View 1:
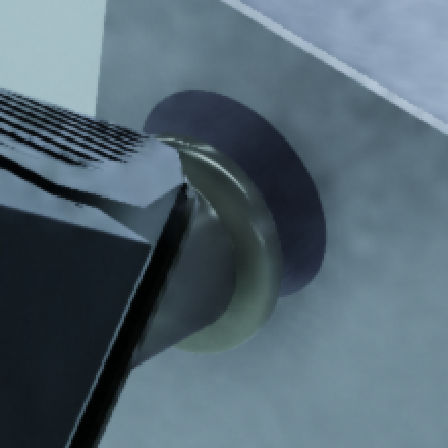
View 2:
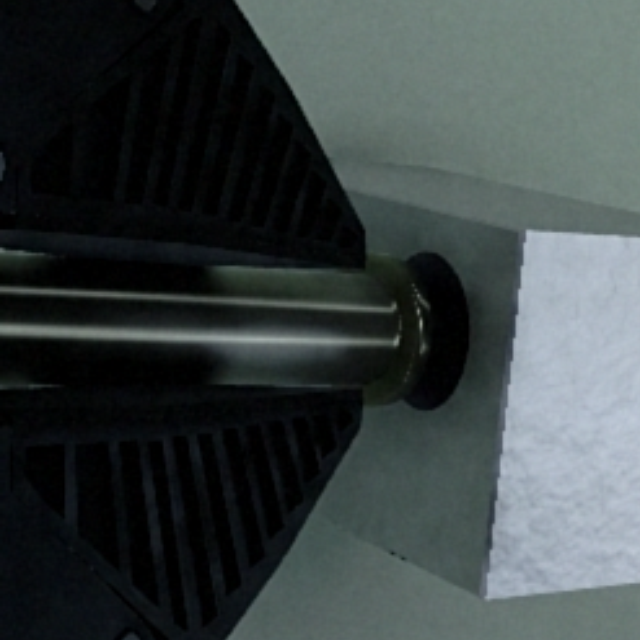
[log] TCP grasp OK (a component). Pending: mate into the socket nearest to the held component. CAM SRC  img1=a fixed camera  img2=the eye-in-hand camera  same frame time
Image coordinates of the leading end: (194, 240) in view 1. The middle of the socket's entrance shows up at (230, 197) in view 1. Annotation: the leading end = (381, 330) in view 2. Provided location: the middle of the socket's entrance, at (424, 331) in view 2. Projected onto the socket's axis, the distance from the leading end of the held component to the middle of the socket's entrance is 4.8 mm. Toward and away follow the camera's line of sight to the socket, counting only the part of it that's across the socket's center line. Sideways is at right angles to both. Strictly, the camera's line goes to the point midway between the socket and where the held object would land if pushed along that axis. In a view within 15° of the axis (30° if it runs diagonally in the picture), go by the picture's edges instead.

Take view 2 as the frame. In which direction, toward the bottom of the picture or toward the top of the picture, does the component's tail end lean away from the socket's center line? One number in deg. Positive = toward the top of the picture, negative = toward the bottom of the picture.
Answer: 1

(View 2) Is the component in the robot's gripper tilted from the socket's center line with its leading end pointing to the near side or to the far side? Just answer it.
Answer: Far side

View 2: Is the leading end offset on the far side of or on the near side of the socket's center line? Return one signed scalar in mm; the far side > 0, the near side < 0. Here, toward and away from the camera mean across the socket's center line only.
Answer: 2

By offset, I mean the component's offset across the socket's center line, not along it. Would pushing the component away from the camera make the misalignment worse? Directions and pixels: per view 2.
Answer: Yes

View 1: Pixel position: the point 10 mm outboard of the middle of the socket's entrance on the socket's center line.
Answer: (154, 254)

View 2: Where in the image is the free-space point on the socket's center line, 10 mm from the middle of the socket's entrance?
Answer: (350, 330)

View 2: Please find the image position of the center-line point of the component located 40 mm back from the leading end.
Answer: (75, 321)

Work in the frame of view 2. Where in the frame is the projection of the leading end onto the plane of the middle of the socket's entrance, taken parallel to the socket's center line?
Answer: (417, 330)

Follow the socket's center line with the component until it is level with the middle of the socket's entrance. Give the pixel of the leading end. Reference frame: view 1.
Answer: (229, 213)

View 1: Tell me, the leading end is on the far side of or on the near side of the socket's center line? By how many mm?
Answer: Far side, 1 mm

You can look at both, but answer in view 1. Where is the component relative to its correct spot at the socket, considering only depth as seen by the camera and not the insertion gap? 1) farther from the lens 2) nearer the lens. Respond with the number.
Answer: 1

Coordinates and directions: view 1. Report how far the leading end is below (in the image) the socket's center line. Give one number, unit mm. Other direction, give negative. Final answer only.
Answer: 1

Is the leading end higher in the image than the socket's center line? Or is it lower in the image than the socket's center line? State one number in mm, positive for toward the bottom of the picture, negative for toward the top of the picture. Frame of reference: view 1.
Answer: 1
